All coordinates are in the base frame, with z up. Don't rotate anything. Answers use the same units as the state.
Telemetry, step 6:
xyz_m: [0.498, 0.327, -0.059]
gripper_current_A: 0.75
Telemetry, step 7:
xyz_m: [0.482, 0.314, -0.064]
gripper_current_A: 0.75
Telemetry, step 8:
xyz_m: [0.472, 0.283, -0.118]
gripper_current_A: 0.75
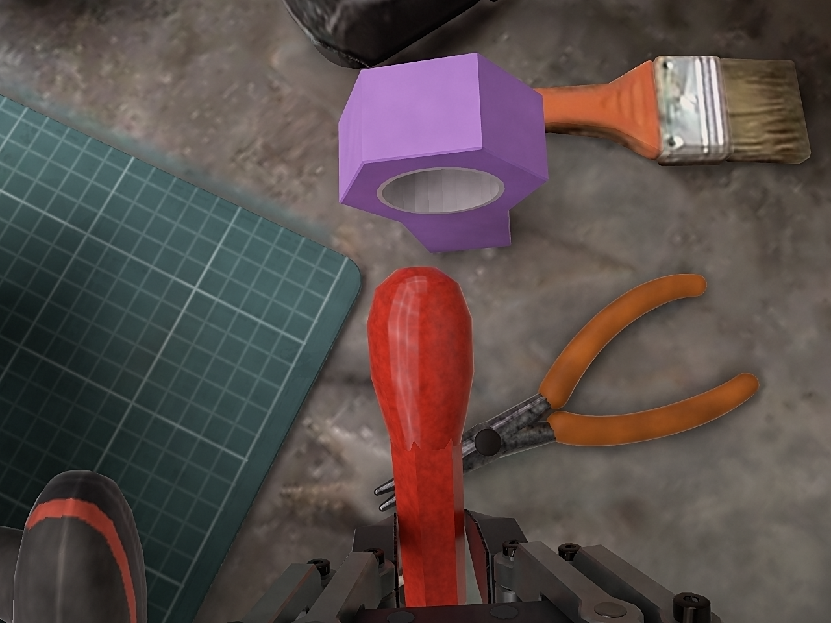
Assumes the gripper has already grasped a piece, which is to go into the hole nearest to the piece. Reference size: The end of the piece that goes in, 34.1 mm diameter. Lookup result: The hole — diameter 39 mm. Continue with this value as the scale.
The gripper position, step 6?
[0.498, 0.327, -0.059]
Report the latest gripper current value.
0.75 A
